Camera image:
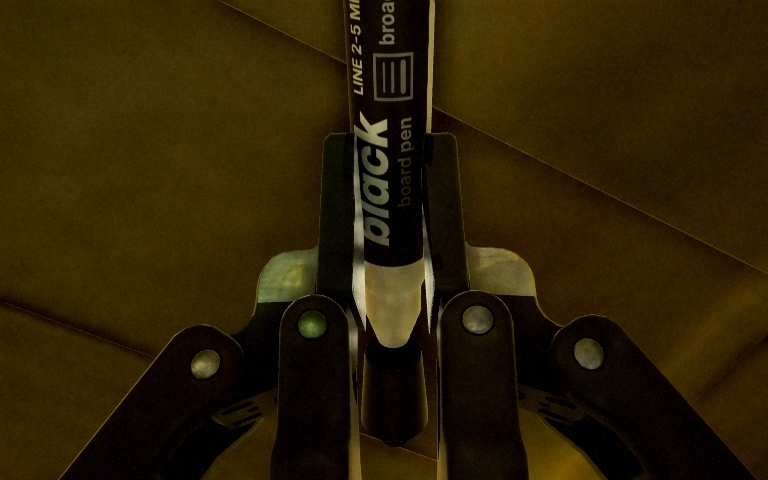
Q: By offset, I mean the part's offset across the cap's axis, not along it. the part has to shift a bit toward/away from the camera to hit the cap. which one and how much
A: toward, 2.4 mm

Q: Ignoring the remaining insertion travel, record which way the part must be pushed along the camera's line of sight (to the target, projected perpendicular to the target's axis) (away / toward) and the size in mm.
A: Toward, 2.4 mm
